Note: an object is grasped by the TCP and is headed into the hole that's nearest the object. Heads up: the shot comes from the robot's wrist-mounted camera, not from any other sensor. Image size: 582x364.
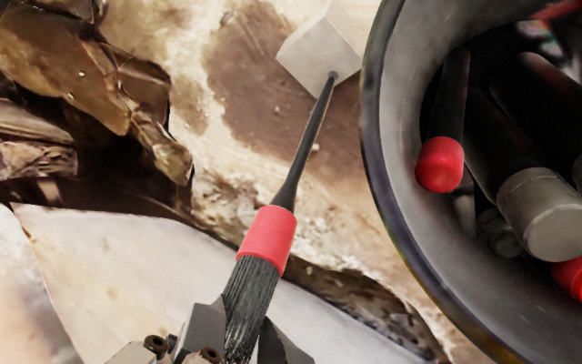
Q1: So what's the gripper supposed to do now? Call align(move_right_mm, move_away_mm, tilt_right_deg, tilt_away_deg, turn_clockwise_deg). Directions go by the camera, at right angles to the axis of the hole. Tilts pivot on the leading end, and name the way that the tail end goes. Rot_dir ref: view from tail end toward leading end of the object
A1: align(0.0, -1.7, 0, 2, 0)

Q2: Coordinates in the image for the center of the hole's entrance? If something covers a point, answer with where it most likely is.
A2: [333, 75]

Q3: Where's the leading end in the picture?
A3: [332, 77]

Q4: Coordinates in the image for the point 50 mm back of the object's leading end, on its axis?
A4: [314, 123]

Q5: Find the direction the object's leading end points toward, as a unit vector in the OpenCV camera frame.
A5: [0.28, -0.72, 0.63]

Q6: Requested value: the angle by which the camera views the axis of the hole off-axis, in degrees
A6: 36.4°

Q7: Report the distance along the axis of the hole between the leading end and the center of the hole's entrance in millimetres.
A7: 0.2 mm

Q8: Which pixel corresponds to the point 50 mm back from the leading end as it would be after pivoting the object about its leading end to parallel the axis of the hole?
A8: [313, 126]

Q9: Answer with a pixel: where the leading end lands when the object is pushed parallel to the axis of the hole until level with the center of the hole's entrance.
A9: [332, 77]
